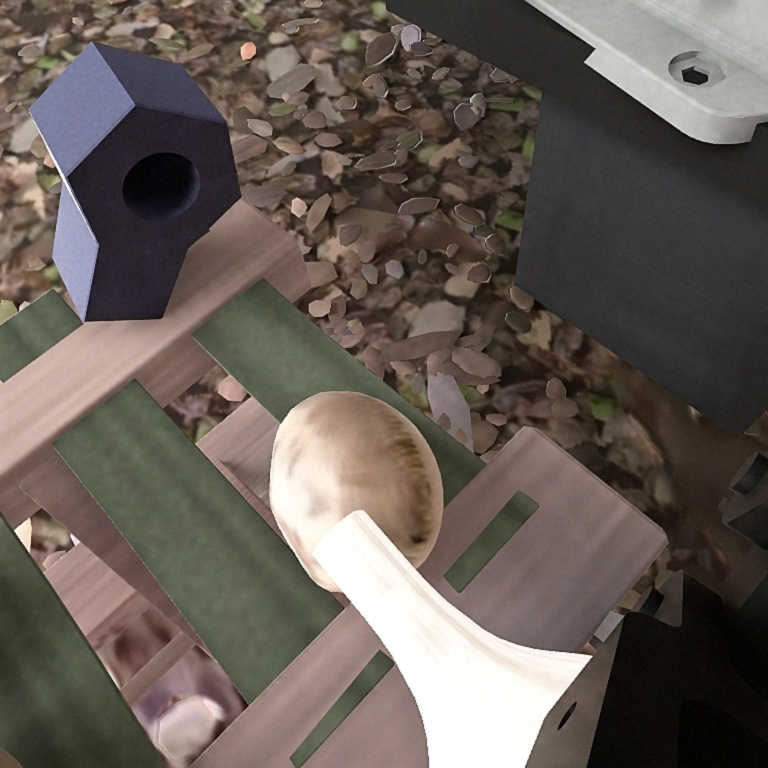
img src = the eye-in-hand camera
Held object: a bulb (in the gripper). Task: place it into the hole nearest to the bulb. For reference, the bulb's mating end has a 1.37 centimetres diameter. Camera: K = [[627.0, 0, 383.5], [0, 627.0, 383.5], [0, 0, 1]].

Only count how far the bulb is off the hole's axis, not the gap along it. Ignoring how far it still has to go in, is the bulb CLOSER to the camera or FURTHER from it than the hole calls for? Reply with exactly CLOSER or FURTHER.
CLOSER

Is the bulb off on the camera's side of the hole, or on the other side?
the camera's side

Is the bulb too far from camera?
No

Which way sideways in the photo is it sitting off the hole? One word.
left

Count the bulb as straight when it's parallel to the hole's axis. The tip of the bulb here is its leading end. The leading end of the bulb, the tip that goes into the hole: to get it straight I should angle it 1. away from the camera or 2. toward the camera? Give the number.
1

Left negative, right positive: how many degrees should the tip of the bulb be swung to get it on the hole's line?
9°

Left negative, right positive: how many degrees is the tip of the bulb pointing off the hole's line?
-9°

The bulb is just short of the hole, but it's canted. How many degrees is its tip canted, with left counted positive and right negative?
+9°
